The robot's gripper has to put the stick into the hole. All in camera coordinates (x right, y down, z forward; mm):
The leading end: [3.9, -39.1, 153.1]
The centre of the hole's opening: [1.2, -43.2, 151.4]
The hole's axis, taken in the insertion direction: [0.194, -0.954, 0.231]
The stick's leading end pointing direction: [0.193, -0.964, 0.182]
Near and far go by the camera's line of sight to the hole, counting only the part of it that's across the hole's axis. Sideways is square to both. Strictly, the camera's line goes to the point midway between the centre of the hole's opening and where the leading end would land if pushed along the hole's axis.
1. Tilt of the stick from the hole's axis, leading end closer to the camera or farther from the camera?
Closer
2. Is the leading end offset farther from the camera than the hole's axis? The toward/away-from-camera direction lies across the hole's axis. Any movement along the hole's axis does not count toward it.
Yes
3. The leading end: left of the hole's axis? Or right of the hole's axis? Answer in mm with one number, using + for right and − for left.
4
